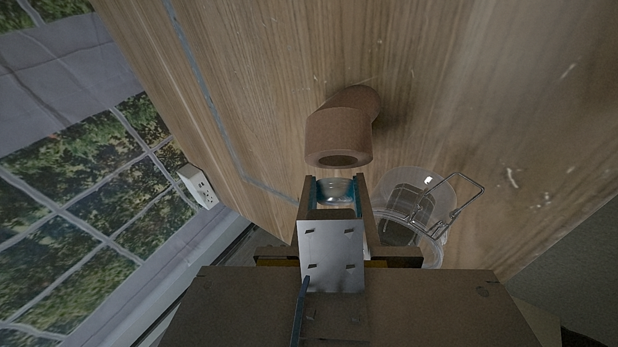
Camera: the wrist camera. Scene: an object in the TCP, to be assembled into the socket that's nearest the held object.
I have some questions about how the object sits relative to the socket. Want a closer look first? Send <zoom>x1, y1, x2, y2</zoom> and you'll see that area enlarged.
<zoom>270, 130, 370, 230</zoom>
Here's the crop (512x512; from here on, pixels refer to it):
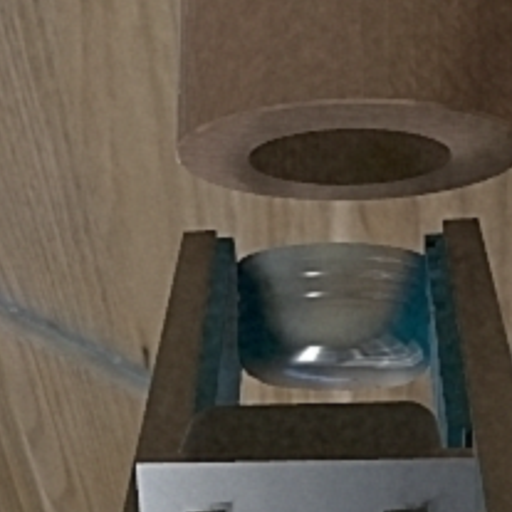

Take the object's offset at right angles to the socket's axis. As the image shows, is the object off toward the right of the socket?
No

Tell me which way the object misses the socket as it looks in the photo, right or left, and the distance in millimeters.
Left, 3.0 millimeters

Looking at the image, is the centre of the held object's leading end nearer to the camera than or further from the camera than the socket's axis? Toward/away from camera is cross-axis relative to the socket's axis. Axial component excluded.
Further

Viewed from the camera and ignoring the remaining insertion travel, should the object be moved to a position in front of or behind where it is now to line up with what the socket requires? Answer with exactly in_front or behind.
in_front

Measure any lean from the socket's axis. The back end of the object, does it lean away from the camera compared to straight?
No

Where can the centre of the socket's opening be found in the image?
[348, 159]

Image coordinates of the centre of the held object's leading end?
[332, 265]

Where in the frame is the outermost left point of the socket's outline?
[248, 161]

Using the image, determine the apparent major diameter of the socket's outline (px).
203

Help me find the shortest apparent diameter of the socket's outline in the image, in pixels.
57

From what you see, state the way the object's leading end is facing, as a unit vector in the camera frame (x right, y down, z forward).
[0.01, -0.97, 0.26]

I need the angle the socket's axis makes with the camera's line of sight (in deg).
73.8

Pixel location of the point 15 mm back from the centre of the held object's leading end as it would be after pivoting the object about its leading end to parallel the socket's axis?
[333, 351]

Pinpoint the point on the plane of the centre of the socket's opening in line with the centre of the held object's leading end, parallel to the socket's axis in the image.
[331, 165]

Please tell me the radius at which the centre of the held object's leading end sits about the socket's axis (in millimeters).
4.6
